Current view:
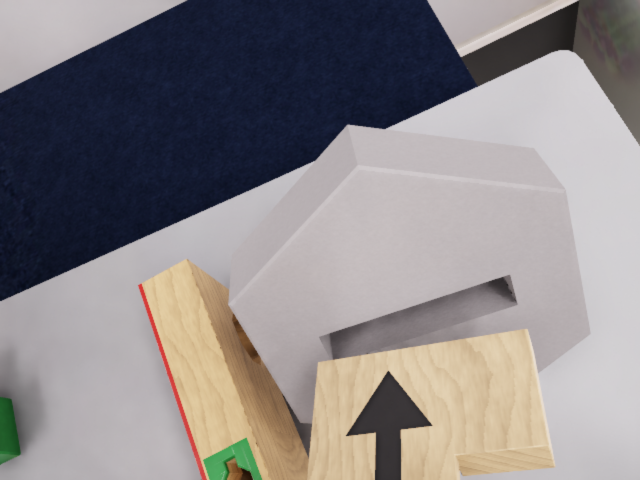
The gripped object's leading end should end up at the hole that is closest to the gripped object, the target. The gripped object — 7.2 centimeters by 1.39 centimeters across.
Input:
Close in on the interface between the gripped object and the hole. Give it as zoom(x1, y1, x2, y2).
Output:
zoom(200, 90, 590, 480)
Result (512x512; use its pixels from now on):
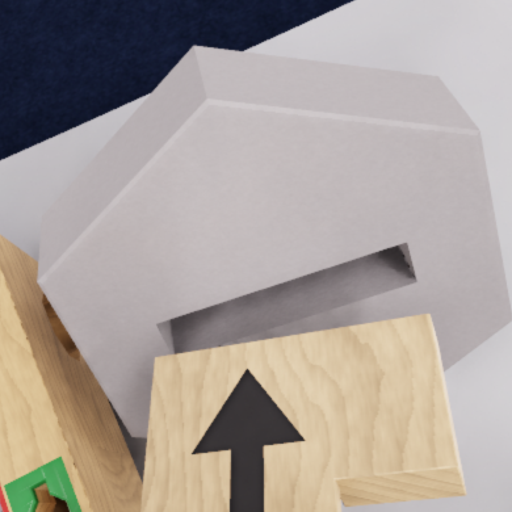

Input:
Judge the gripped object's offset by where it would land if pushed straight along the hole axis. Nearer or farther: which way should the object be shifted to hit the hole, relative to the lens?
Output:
Farther

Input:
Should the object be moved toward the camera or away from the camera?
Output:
away from the camera

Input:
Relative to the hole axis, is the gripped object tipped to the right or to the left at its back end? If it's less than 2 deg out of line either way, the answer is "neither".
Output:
Left

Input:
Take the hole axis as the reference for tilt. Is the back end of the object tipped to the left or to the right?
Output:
left

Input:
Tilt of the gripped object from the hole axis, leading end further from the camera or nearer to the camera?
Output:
Nearer

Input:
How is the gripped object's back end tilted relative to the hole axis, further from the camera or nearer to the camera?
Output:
Further

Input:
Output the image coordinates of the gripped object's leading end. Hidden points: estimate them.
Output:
(292, 350)

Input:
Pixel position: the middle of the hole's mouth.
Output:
(286, 303)

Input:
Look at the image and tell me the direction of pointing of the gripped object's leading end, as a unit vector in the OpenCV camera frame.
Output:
[0.08, -0.71, 0.70]

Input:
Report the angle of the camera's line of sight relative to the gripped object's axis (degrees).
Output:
55 deg

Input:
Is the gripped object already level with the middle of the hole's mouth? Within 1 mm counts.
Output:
No

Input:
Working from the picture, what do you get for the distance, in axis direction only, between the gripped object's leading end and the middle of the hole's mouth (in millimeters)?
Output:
22.6 mm

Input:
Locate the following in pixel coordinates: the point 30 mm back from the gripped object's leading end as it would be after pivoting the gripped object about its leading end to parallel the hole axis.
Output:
(318, 443)

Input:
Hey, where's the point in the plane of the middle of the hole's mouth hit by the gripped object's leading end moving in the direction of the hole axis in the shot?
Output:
(276, 293)
